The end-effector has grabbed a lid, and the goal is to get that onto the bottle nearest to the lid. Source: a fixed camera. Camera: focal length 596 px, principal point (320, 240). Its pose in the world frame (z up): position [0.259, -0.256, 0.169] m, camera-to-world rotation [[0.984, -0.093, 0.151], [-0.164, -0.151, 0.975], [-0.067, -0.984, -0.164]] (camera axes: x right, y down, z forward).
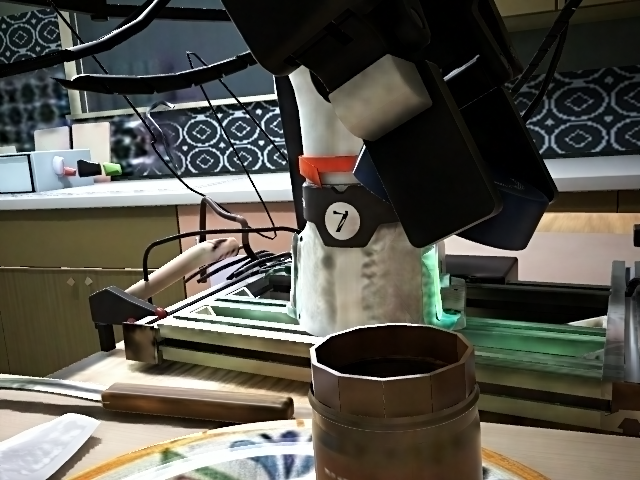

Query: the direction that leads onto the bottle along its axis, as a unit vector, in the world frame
[0.00, 0.00, -1.00]
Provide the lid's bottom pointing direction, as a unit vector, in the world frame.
[-0.39, 0.24, -0.89]
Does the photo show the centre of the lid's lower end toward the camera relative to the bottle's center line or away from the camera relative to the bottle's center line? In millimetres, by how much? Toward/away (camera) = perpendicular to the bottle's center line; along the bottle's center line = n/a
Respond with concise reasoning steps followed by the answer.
Bottom at (438, 205), bottle at (389, 346)
Gap along the axis ≈ 37.3 mm
Pushed straight on, it lands at (442, 336)
Its miss has a component of 9.6 px away from the camera
Scale that way ≈ 1.22 px/mm
Offset = 9.6 / 1.22 = 7.9 mm
Final answer: Away, 7.9 mm
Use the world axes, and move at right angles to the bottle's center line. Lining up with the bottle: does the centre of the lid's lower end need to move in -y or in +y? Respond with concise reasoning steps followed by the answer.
Move right ≈ -14.7 mm, along [0.95, -0.30, 0.00]
Move away from the camera ≈ -7.8 mm, along [0.30, 0.95, 0.00]
y: -14.7 × -0.3 + -7.8 × 0.95 = -3.0 mm
Final answer: -y
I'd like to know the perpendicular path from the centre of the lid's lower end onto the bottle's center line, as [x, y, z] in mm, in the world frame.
[-16.4, -3.0, 0.0]
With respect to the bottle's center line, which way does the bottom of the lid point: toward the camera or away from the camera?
Away
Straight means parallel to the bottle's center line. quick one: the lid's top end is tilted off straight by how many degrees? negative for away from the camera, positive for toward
+7°
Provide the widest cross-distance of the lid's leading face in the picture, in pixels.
191 px
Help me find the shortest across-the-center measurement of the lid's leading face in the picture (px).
37 px
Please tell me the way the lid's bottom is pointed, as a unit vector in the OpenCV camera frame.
[-0.36, 0.88, 0.32]
